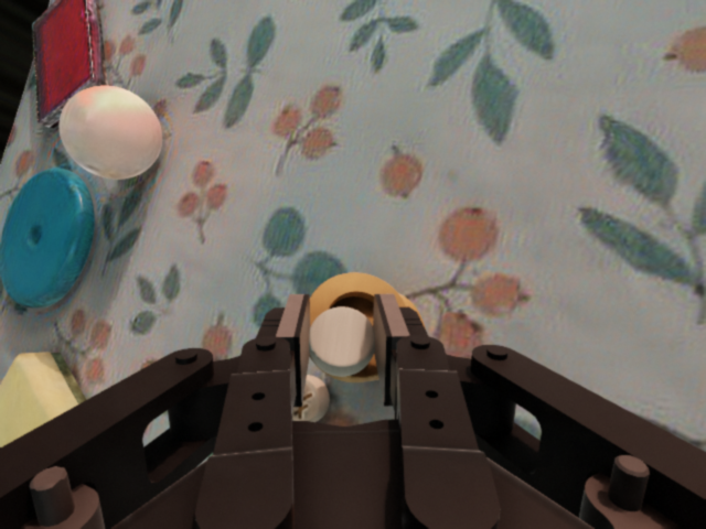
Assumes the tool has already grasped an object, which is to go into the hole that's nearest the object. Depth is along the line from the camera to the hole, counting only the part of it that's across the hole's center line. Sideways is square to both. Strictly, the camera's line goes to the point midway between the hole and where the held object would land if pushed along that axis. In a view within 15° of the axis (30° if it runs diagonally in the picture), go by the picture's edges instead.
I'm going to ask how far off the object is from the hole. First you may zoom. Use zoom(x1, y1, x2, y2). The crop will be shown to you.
zoom(230, 270, 420, 460)
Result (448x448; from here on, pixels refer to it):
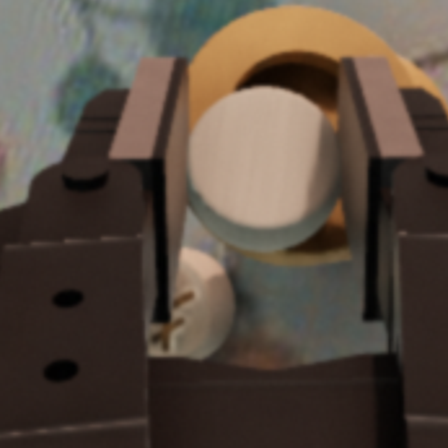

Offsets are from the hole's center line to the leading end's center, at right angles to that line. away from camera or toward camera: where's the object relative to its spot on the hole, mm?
toward camera, 13 mm

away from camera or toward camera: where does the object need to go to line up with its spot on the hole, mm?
away from camera, 13 mm

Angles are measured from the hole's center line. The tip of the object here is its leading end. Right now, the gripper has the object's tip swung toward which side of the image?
Right

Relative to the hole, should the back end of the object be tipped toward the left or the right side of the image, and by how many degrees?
Toward the right side, 11 degrees

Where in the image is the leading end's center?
[264, 180]

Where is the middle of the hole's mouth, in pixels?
[302, 123]

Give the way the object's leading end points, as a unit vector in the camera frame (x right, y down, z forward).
[-0.02, 0.54, 0.84]

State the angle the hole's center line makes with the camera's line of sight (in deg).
19 degrees

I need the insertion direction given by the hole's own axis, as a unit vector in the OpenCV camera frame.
[-0.16, 0.40, 0.90]

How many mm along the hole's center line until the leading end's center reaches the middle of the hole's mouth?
5 mm

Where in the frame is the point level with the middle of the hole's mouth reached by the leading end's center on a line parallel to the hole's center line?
[260, 187]
